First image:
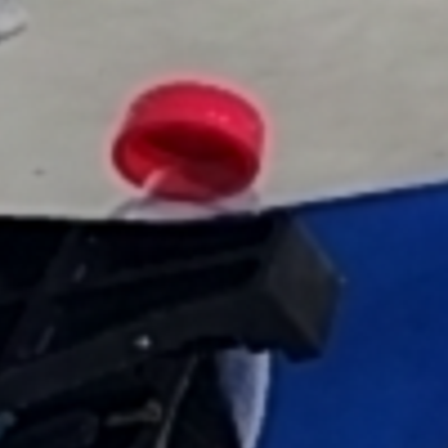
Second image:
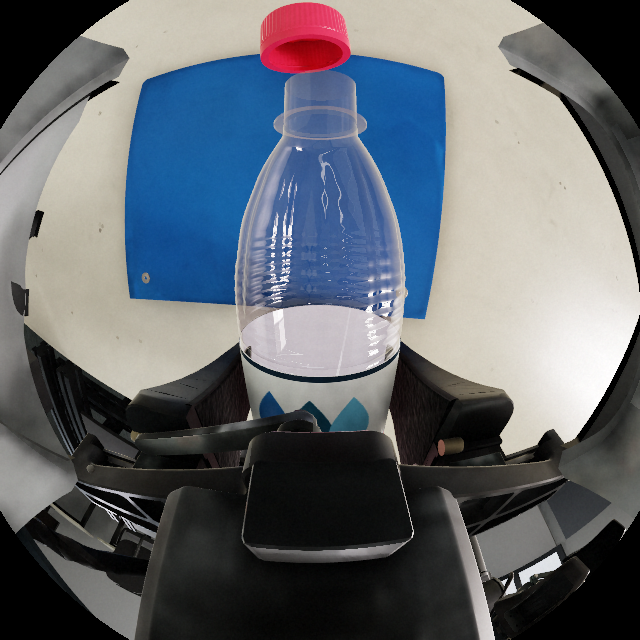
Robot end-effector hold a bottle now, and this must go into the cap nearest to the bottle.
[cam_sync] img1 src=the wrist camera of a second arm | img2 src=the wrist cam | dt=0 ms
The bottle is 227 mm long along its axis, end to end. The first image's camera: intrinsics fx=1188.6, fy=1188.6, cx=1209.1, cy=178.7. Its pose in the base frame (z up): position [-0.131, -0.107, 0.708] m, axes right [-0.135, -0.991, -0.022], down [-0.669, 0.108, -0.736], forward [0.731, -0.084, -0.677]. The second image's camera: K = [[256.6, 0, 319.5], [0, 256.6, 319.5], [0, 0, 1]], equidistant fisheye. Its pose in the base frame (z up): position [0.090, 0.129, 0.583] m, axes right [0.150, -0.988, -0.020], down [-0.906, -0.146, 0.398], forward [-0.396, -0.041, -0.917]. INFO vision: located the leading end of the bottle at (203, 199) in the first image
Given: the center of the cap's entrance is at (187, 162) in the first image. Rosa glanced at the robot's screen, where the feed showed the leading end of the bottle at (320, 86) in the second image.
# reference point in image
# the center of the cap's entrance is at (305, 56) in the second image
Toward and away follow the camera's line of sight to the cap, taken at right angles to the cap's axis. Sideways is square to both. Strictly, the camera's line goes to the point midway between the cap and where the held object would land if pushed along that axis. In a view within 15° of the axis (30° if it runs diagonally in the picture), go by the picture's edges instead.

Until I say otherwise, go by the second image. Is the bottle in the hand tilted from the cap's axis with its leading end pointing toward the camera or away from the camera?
Away

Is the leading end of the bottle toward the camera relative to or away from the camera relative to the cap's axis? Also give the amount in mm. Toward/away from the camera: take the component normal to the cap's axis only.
Away, 4 mm

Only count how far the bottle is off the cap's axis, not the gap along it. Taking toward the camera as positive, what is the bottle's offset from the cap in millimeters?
-4 mm

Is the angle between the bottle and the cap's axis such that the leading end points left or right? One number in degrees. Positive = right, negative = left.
4
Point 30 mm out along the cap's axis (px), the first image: (165, 240)
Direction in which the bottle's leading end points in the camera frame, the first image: [-0.28, -0.63, 0.73]
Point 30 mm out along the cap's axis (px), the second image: (311, 125)
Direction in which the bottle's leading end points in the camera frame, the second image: [0.00, -0.93, -0.38]
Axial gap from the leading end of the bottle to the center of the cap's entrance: 13 mm
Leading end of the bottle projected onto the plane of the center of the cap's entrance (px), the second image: (317, 59)
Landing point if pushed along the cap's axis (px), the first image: (212, 167)

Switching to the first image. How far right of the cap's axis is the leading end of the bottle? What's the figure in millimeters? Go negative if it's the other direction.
5

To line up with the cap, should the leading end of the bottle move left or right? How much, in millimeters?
Left, 5 mm

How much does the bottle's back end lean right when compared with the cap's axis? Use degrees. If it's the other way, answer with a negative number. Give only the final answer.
-7

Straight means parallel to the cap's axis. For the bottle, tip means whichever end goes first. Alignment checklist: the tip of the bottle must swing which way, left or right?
left
